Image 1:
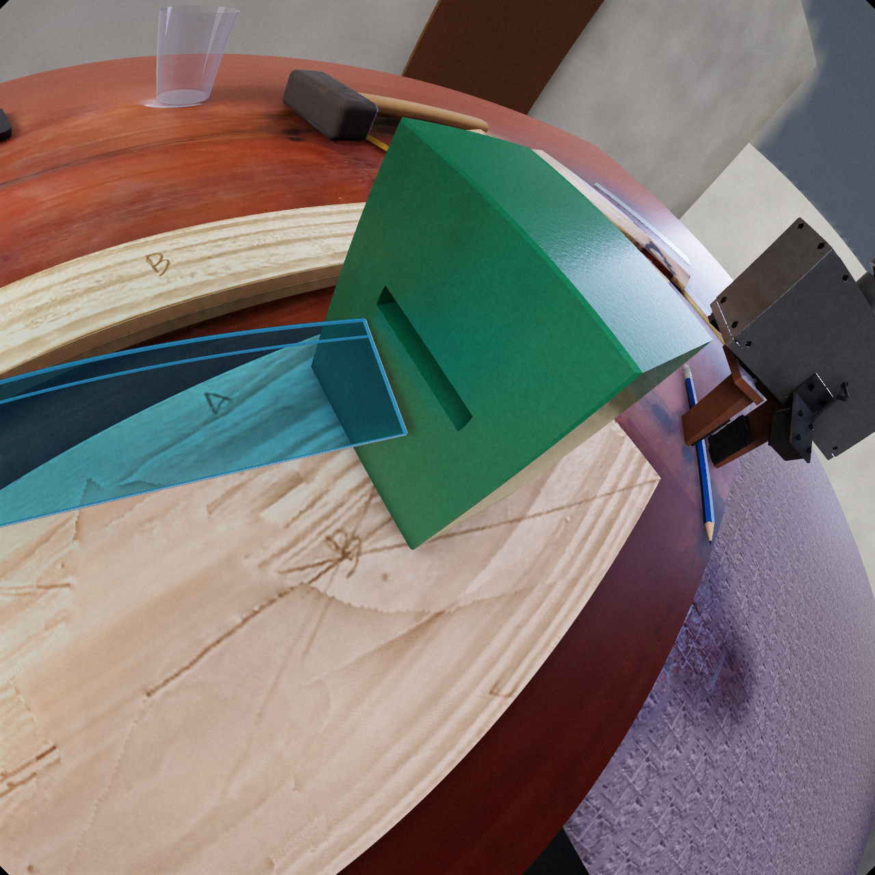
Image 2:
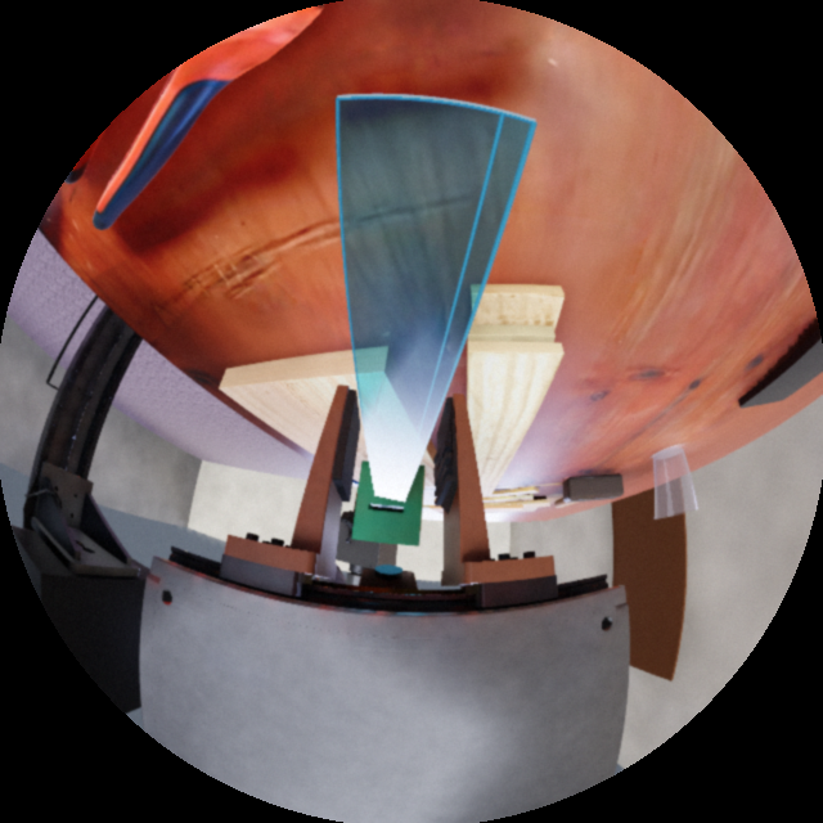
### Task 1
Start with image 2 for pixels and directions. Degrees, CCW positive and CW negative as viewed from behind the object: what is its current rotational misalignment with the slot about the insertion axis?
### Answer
-6°
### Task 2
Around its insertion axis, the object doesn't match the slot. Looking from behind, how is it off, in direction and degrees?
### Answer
Clockwise by 6°
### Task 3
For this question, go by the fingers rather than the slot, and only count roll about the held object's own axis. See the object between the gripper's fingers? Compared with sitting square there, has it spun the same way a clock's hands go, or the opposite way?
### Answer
It has spun the same way as a clock's hands, by 8°.
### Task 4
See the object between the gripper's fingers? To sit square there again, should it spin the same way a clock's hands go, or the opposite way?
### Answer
It should spin the opposite way to a clock's hands, by 8°.
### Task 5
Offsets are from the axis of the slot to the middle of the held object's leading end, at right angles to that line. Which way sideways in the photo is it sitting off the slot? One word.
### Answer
right
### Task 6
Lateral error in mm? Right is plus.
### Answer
4.8 mm
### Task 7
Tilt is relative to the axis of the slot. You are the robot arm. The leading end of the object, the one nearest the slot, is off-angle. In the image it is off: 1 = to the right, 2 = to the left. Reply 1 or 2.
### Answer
2
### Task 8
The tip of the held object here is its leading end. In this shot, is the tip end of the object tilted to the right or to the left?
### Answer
It's tilted to the left.
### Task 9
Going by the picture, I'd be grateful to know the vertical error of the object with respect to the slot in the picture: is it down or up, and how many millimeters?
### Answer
Up, 10.6 mm
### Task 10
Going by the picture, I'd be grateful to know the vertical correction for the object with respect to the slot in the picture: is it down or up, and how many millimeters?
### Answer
Down, 10.6 mm
